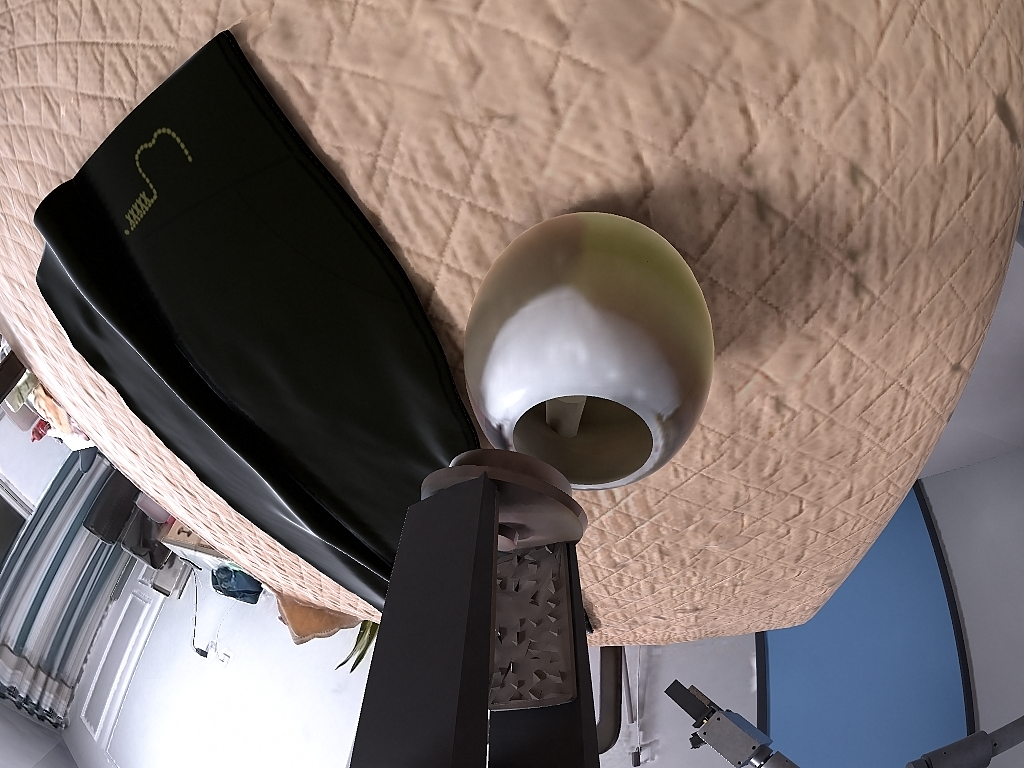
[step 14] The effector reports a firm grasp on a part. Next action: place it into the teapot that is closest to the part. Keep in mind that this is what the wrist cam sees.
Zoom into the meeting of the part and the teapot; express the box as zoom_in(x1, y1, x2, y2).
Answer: zoom_in(270, 190, 750, 670)
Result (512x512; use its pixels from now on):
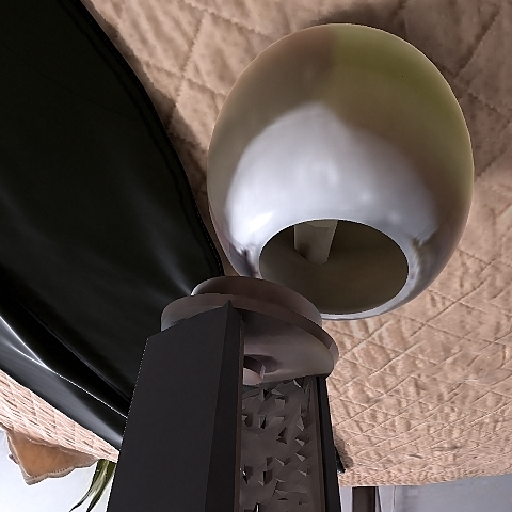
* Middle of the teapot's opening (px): (333, 272)
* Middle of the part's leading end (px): (255, 315)
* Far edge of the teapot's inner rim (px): (323, 313)
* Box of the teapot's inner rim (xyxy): [258, 219, 407, 313]
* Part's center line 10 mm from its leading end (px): (247, 349)
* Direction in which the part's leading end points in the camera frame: [0.21, -0.71, 0.67]
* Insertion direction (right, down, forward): [0.17, -0.68, 0.71]
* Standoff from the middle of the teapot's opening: 11.5 mm
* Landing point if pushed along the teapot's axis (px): (262, 281)
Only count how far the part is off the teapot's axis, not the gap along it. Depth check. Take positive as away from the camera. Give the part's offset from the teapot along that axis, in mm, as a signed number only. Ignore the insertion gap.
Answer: +8.2
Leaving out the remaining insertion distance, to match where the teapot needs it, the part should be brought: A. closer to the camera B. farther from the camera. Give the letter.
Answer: A
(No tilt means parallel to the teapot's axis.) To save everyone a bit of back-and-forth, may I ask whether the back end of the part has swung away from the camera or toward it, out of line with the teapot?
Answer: Away
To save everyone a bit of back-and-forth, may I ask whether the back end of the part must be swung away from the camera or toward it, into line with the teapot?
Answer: Toward
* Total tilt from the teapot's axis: 3.8°
